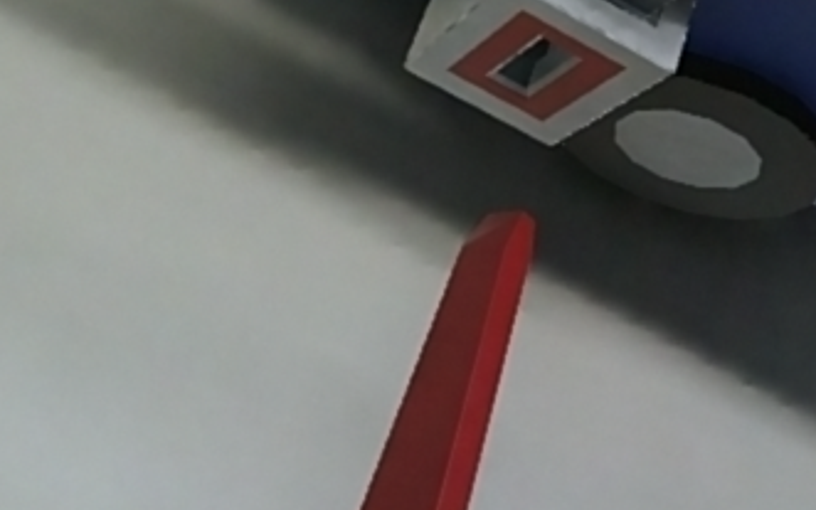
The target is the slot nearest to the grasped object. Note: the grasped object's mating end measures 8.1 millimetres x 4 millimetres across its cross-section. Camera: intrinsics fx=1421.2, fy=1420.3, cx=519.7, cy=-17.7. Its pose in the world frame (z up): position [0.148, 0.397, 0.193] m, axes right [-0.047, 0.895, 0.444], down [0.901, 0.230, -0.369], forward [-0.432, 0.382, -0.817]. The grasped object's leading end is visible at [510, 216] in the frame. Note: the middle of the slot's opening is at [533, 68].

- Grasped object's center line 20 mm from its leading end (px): [446, 390]
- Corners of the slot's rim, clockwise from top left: [490, 76], [541, 39], [578, 60], [525, 96]
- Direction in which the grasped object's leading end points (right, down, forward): [0.32, -0.80, 0.51]
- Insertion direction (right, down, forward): [0.31, -0.79, 0.53]
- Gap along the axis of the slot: 19.6 mm
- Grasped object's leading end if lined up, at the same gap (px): [478, 214]
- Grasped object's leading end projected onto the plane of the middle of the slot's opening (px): [564, 68]
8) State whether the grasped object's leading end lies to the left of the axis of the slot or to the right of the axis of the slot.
Right
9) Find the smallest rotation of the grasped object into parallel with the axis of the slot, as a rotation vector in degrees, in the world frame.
[0, -1, 0]
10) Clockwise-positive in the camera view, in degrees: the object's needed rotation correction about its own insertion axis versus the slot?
-18°
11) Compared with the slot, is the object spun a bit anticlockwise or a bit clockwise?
clockwise
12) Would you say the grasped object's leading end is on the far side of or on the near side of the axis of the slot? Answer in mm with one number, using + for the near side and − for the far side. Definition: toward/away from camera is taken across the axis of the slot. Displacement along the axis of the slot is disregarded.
2.7
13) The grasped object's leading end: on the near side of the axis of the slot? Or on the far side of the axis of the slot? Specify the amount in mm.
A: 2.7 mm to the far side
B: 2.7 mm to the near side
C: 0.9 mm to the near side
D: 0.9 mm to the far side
B
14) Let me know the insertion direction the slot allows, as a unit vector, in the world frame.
[-0.95, 0.30, 0.00]
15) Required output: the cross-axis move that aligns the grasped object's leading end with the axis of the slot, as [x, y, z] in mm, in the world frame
[-0.7, -2.2, -3.6]
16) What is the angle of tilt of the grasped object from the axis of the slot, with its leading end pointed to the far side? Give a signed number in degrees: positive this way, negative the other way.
-1
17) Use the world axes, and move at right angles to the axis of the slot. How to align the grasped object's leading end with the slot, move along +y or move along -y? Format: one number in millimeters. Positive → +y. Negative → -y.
-2.2
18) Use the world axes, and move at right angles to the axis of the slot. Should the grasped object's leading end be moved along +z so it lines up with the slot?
No
